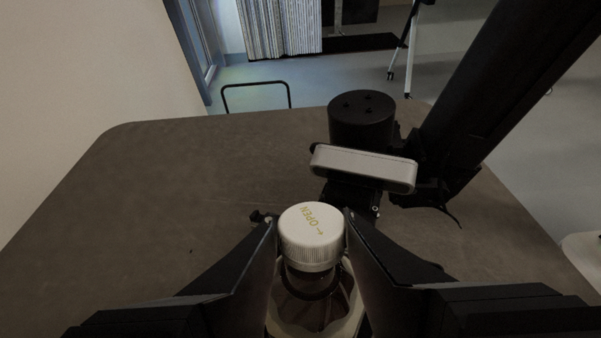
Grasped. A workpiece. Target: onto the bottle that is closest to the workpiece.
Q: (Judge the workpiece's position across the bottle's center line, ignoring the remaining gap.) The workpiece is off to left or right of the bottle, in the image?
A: Right

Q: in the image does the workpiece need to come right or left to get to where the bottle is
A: left

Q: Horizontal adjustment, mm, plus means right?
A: -1.6 mm

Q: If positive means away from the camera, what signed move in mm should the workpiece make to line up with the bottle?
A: -1.8 mm

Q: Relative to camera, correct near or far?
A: Near

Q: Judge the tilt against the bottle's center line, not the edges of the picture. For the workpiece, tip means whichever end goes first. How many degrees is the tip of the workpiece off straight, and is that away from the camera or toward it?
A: 14°, toward the camera
